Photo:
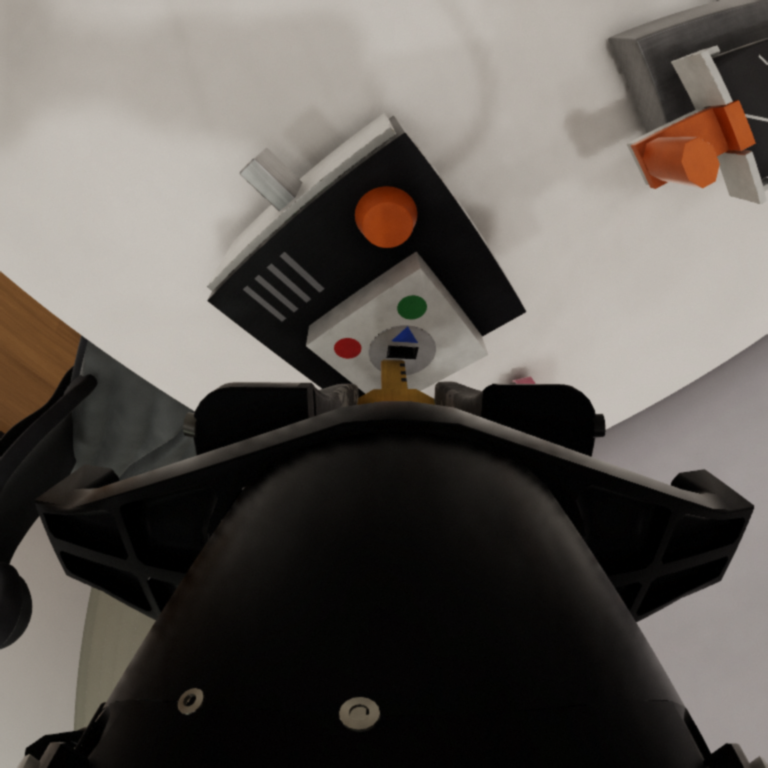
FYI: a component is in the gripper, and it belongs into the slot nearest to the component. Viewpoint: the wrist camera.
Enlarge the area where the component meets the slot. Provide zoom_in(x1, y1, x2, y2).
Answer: zoom_in(360, 330, 470, 440)
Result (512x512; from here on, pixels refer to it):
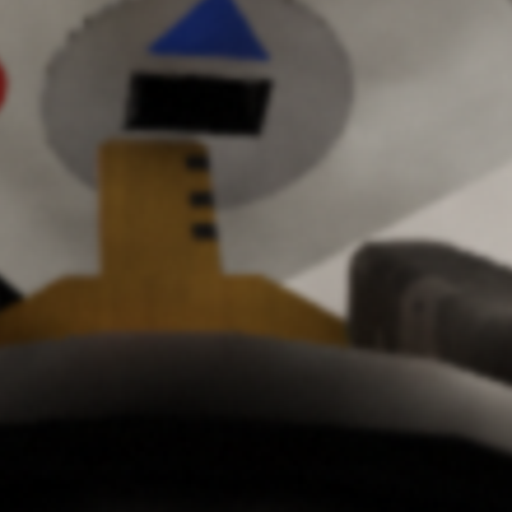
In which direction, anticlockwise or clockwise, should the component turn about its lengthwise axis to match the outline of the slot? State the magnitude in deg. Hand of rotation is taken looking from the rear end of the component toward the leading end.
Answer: clockwise, 6°
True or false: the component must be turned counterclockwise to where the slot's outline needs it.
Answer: False
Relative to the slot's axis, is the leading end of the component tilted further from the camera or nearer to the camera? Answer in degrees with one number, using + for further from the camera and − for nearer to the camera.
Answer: +13
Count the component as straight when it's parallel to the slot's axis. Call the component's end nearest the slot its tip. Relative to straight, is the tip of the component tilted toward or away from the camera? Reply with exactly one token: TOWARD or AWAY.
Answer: AWAY
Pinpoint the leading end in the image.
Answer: (151, 146)
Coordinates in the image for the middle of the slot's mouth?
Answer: (197, 104)
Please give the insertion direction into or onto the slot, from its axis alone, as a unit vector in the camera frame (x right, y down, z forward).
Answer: [-0.05, -0.73, 0.68]
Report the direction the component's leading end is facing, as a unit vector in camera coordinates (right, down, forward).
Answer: [-0.02, -0.56, 0.83]
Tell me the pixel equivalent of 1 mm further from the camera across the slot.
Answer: 7.8
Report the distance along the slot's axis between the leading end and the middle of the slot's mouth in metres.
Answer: 0.0057 m
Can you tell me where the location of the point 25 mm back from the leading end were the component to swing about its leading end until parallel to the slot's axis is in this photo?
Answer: (170, 355)
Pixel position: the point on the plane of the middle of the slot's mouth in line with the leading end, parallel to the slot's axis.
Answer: (147, 105)
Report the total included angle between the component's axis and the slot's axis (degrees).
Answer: 13°
